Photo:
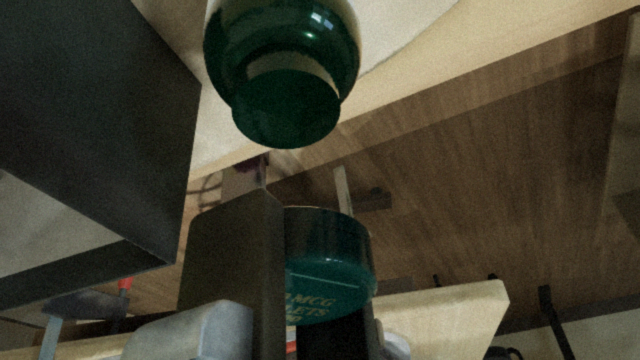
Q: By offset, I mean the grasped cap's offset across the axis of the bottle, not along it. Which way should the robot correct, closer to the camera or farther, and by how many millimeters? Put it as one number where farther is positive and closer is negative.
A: -14.9 mm

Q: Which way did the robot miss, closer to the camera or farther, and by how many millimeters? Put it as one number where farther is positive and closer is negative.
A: +14.9 mm

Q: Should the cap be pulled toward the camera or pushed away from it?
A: pulled
